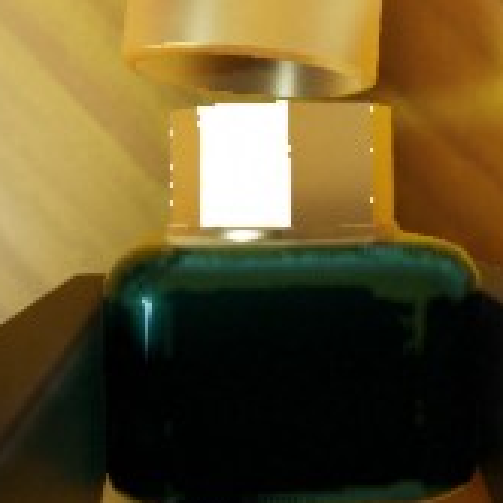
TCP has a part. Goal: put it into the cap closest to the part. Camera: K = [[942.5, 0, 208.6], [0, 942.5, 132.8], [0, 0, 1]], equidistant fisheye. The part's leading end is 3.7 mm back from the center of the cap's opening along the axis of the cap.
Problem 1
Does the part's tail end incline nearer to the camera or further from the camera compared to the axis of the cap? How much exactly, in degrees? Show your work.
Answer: If it were straight, the part would be seen about 82° from end-on
It's seen about 85° from end-on
Its tail end leans 85 - 82 = 3° further from the camera, so its leading end points nearer to the camera
Answer: 3 deg further
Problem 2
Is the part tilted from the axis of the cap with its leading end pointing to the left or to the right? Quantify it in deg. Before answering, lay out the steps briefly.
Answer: Leading end at [280, 106]
30 mm back along its center line: [283, 365]
If it were straight, that would be at [256, 366]
The difference has a component of 26.9 px to the right
At about 8.7 px/mm, that's 26.9 / 8.7 = 3.1 mm
Its tail end leans asin(3.1 / 30) = 6° that way, so its leading end points to the left
Answer: 6 deg left
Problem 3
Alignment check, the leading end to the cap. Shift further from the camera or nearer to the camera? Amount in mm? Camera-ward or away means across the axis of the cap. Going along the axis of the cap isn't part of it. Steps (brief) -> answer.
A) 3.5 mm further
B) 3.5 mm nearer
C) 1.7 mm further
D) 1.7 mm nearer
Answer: Leading end at [280, 106], cap at [247, 77]
Gap along the axis ≈ 3.7 mm
Pushed straight in, it lands at [283, 75]
Its miss has a component of 5.1 px nearer to the camera
Scale that way ≈ 1.46 px/mm
Offset = 5.1 / 1.46 = 3.5 mm
Answer: A
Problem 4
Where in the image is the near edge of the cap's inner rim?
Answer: [247, 55]
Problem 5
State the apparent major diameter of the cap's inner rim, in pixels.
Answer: 224
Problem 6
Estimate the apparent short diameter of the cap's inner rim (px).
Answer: 38
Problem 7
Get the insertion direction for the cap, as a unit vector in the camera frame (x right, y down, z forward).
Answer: [0.09, -0.99, 0.11]
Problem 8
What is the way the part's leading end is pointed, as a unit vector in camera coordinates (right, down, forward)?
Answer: [-0.01, -1.00, 0.06]
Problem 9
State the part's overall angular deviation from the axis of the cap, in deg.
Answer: 7
